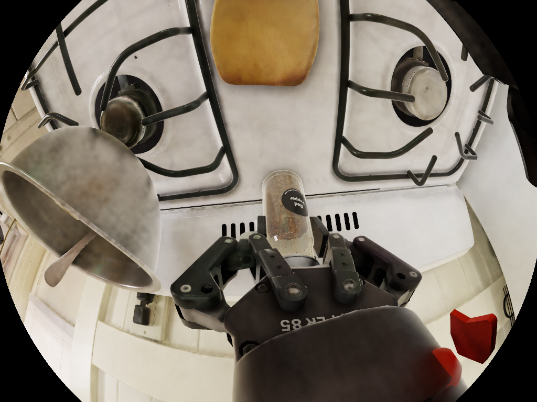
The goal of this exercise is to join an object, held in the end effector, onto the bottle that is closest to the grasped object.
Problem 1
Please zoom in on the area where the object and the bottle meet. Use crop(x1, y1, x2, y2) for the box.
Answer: crop(240, 230, 340, 330)
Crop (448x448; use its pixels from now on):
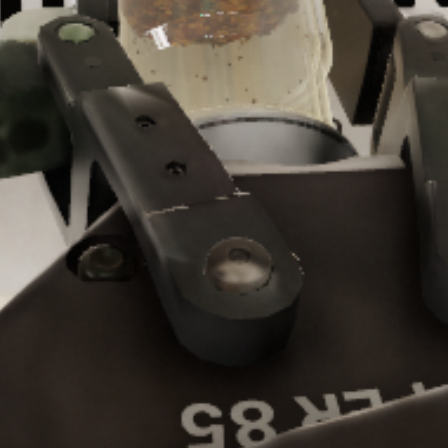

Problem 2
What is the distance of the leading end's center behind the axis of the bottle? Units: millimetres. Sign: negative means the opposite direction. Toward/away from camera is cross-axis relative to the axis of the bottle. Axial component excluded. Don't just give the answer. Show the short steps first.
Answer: Leading end at x=233, y=198, bottle at x=226, y=149
Gap along the axis ≈ 9.5 mm
Pushed straight on, it lands at x=228, y=149
Its miss has a component of 0.3 px away from the viewer
Scale that way ≈ 2.1 px/mm
Offset = 0.3 / 2.1 = 0.1 mm
Answer: +0.1

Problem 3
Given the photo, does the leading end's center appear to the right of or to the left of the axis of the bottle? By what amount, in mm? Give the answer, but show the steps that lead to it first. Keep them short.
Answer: Leading end at x=233, y=198, bottle at x=226, y=149
Gap along the axis ≈ 9.5 mm
Pushed straight on, it lands at x=228, y=149
Its miss has a component of 2.7 px to the right
Scale that way ≈ 5.6 px/mm
Offset = 2.7 / 5.6 = 0.5 mm
Answer: right, 0.5 mm

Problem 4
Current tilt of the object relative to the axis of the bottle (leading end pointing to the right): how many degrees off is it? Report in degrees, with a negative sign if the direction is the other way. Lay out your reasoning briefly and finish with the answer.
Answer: Leading end at x=233, y=198
10 mm back along its center line: x=241, y=243
If it were straight, that would be at x=238, y=252
The difference has a component of 3.5 px to the right
At about 6.0 px/mm, that's 3.5 / 6.0 = 0.6 mm
Its rear end leans asin(0.6 / 10) = 3° that way, so its leading end points to the left
Answer: -3

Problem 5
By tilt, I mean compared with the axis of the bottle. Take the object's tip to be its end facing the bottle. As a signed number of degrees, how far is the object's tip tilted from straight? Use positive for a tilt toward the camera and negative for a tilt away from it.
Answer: -19°

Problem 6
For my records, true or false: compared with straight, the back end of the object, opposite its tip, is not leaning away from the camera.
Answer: True
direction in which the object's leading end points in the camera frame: [-0.04, -0.48, 0.88]
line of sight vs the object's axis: 52°
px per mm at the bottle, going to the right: 5.6
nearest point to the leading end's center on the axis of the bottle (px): x=230, y=198
